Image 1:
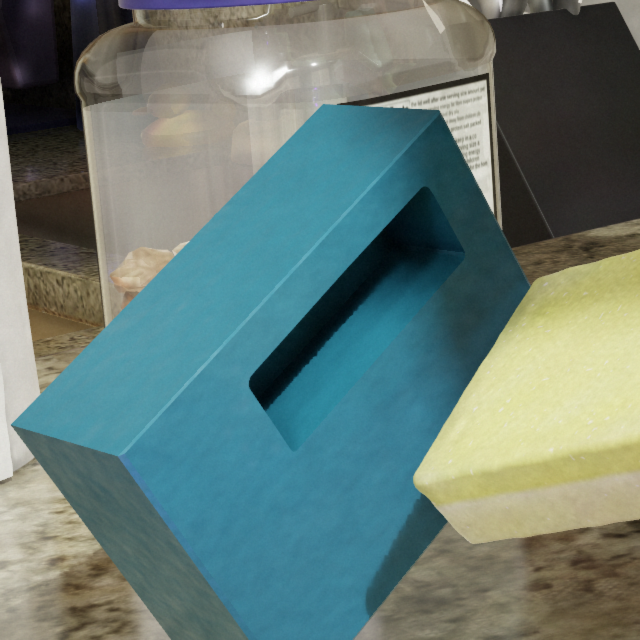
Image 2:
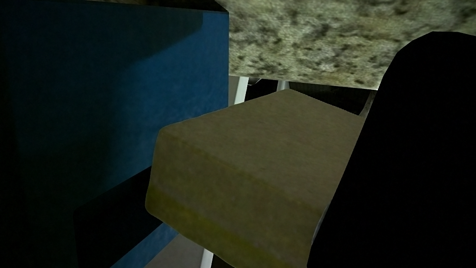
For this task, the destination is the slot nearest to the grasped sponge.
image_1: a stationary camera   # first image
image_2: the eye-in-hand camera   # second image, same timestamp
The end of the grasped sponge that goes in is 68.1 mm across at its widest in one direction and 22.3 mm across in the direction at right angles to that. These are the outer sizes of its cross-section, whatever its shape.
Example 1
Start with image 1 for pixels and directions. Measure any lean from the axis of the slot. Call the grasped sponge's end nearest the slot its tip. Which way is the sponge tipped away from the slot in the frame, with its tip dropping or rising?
dropping

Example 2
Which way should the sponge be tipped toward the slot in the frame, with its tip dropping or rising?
rising

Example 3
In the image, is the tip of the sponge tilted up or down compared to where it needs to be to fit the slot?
down

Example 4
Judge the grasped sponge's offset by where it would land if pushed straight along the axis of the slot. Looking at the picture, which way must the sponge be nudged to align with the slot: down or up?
Up

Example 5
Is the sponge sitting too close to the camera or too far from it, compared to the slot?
Too far

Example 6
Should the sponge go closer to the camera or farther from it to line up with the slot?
Closer

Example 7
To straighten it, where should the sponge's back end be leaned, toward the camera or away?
It should be leaned away from the camera.

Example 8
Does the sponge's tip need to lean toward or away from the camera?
It needs to lean toward the camera.
